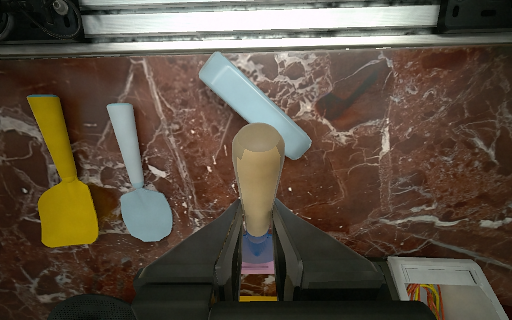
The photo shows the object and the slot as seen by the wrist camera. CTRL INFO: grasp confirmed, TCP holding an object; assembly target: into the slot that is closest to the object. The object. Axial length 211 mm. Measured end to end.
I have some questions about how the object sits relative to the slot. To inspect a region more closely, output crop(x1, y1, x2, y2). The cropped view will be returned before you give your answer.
crop(210, 190, 310, 290)
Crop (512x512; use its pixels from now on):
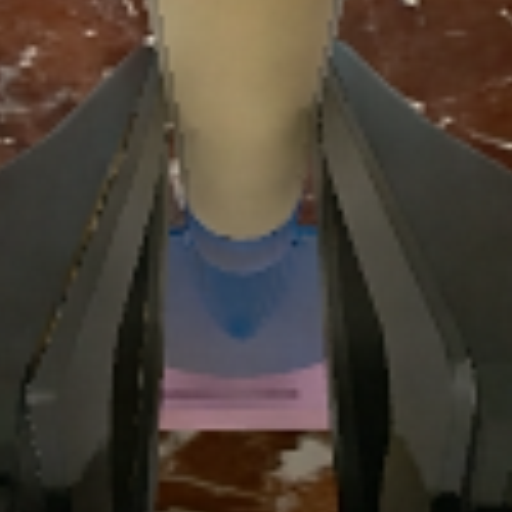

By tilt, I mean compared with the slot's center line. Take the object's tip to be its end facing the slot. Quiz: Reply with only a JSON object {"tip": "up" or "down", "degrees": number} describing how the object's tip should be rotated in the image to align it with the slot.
{"tip": "down", "degrees": 2}

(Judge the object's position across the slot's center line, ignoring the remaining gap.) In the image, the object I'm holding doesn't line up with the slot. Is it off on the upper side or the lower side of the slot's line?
lower
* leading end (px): [239, 375]
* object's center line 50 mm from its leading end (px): [240, 309]
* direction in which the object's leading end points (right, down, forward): [0.00, 0.65, 0.76]
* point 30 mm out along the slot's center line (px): [226, 356]

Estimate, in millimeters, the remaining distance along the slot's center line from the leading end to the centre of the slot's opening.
Hard to tell from nearly end-on: roughly 24 to 54 mm. A look from the side would help.
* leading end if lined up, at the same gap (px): [226, 356]
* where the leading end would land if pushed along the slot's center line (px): [240, 410]
